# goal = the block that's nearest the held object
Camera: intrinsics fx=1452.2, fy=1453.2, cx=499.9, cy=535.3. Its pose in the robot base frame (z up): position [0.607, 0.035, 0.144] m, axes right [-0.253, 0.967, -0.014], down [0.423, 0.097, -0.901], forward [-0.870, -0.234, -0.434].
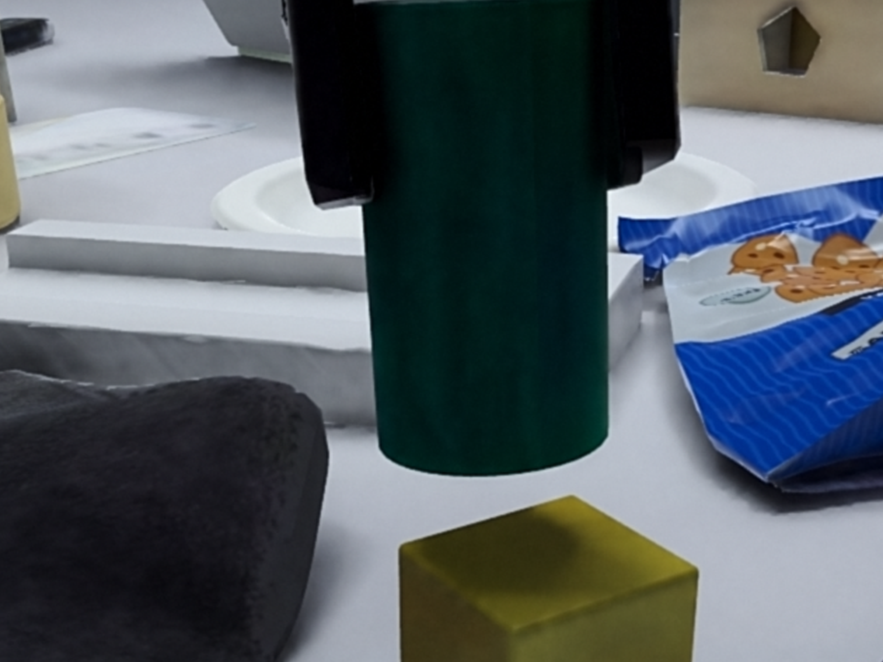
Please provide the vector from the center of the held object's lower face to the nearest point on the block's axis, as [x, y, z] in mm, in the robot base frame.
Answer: [4.8, 8.2, 0.0]

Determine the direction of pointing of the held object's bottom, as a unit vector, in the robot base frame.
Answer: [0.06, 0.05, -1.00]

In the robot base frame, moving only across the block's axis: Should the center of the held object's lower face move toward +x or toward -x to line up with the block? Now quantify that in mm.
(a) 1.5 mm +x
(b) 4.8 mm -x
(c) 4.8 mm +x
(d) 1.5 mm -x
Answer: c

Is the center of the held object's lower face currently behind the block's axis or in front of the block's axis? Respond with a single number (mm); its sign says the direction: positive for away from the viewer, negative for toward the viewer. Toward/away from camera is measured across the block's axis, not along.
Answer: 6.6

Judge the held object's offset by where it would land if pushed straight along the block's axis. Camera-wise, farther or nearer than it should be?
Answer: Farther

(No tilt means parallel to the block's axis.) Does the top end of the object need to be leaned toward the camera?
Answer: Yes

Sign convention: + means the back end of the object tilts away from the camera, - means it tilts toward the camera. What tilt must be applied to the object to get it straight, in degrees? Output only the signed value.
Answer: -4
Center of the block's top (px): (546, 554)
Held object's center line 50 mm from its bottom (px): (471, 43)
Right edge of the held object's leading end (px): (610, 435)
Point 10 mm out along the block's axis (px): (546, 485)
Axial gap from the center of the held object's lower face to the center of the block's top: 13.6 mm
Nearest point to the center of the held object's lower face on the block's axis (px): (546, 459)
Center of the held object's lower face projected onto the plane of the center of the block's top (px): (495, 533)
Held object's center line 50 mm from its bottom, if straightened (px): (487, 45)
